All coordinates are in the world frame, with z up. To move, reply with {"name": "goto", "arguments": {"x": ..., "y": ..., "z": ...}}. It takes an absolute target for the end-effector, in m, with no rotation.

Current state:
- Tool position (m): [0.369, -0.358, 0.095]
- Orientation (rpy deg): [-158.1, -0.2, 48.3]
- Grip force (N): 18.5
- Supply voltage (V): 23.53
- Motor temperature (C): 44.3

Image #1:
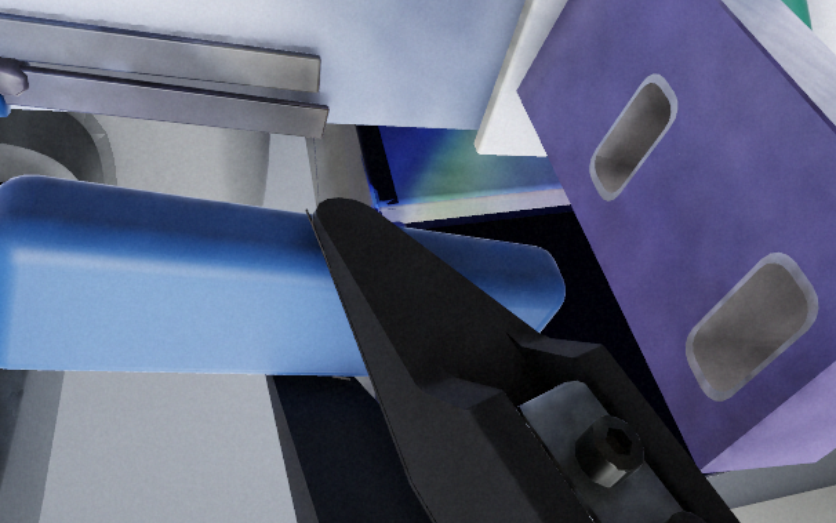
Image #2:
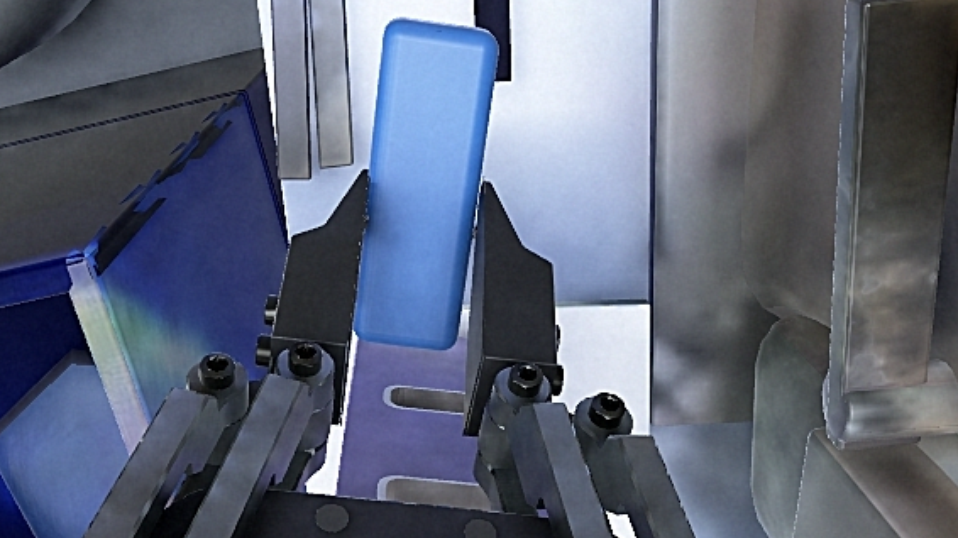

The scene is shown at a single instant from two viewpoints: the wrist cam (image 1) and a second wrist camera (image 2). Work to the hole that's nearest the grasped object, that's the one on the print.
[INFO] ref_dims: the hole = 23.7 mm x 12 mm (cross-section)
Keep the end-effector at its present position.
{"name": "goto", "arguments": {"x": 0.369, "y": -0.358, "z": 0.095}}
